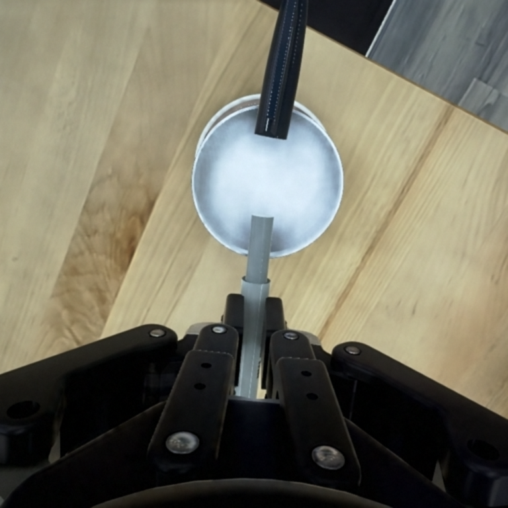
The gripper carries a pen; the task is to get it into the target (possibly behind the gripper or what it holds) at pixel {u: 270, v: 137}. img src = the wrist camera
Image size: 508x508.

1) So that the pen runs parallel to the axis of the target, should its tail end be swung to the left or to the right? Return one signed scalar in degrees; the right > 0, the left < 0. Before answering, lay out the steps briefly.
Leading end at [262, 215]
50 mm back along its center line: [250, 331]
If it were straight, that would be at [241, 329]
The difference has a component of 9.9 px to the right
At about 2.35 px/mm, that's 9.9 / 2.35 = 4.2 mm
Its tail end leans asin(4.2 / 50) = 5° that way, so its leading end points to the left
=> -5

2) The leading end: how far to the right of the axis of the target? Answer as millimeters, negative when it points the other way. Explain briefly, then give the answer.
Leading end at [262, 215], target at [270, 137]
Gap along the axis ≈ 29.7 mm
Pushed straight in, it lands at [277, 138]
Its miss has a component of 7.2 px to the right
Scale that way ≈ 2.67 px/mm
Offset = 7.2 / 2.67 = 2.7 mm
=> +2.7

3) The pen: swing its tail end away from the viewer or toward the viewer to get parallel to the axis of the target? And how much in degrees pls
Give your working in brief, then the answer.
If it were straight, the pen would be seen about 100° from end-on
It's seen about 98° from end-on
Its tail end leans 100 - 98 = 2° toward the viewer, so its leading end points away from the viewer
=> 2° away

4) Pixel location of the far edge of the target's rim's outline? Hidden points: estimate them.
[270, 137]

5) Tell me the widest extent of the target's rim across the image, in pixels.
28

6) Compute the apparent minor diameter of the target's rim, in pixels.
0

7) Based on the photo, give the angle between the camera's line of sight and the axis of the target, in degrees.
90

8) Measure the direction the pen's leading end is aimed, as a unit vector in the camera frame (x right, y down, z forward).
[0.10, -0.97, -0.24]
